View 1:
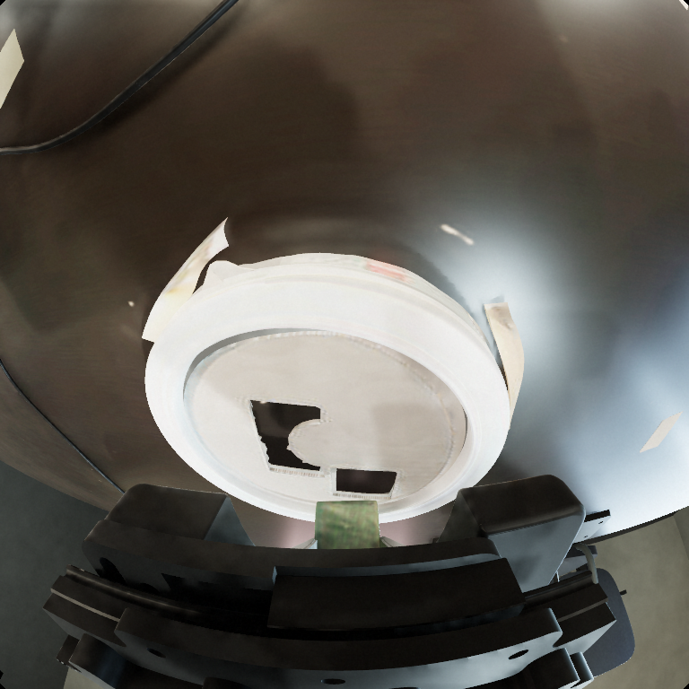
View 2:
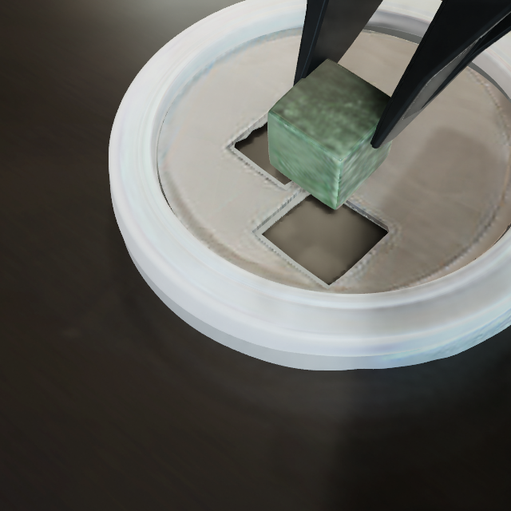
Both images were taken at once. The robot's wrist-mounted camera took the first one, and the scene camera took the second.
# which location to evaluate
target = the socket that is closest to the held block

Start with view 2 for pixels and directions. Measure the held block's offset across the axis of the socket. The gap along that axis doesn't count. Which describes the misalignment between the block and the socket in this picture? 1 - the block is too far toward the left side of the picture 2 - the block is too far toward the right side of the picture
2
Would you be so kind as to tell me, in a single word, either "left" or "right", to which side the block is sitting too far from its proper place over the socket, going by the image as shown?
right
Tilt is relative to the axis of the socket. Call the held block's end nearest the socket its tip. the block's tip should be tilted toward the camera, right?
yes
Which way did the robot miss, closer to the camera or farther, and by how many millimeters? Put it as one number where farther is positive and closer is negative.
+13.7 mm
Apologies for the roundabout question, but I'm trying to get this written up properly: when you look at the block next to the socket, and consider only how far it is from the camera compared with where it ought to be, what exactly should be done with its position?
Move it closer to the camera
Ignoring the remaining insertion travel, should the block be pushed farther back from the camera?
No.
